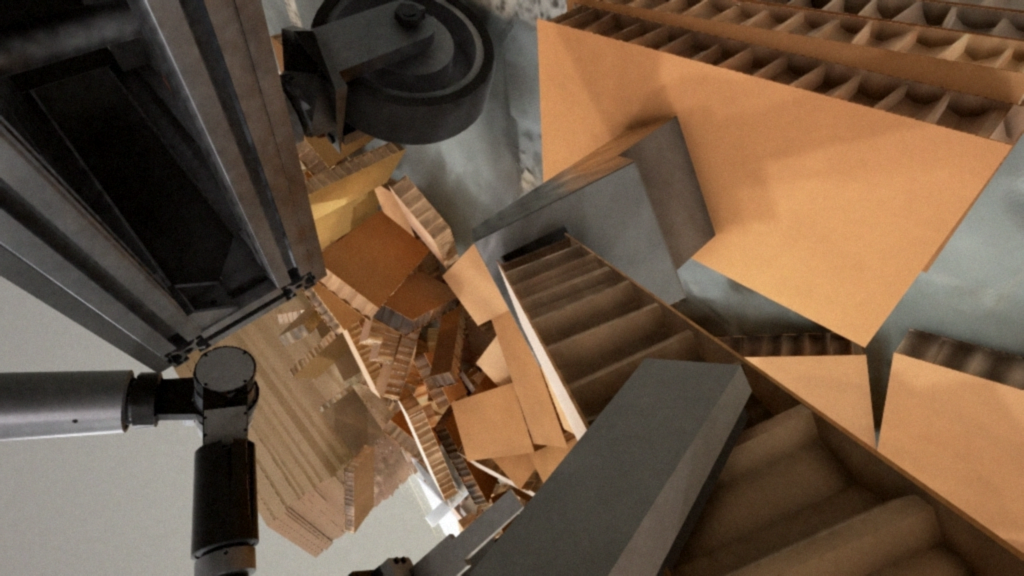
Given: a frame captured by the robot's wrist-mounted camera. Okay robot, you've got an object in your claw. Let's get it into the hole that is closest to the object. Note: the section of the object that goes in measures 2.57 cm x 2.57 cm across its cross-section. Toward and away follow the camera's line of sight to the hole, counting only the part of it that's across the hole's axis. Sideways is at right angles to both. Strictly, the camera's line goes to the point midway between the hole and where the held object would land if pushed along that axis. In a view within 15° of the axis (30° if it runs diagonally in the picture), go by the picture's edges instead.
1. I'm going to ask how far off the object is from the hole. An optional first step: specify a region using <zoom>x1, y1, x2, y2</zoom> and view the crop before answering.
<zoom>340, 180, 660, 500</zoom>
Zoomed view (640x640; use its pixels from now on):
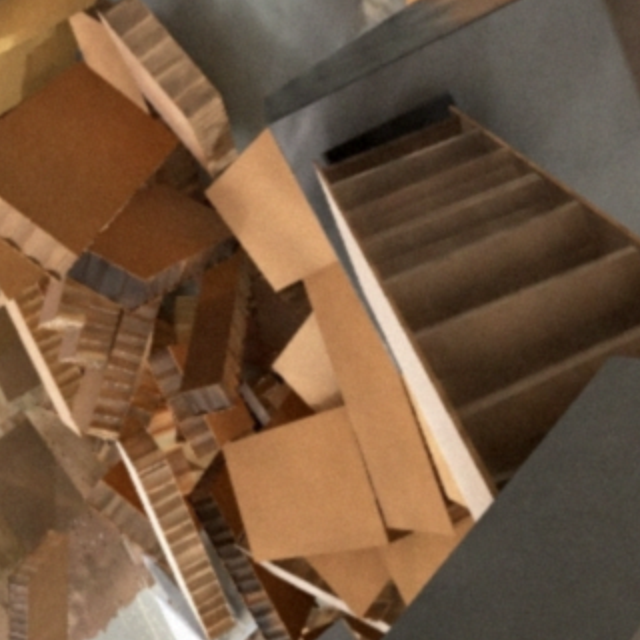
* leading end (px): (405, 199)
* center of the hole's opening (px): (418, 184)
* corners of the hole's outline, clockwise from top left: (320, 154), (455, 86), (512, 212), (383, 275)
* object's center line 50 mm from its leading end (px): (490, 305)
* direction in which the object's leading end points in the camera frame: [-0.16, -0.29, 0.94]
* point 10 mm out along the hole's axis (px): (428, 201)
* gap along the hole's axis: 5 mm

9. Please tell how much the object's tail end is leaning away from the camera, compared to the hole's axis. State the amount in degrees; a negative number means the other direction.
-1

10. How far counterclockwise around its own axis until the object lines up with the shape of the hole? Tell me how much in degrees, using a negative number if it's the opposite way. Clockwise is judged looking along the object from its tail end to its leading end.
6

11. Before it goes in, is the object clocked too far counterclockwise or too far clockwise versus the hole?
clockwise

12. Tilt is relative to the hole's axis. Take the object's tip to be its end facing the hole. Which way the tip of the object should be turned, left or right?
It should be turned to the right.

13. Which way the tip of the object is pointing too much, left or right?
It points too much to the left.
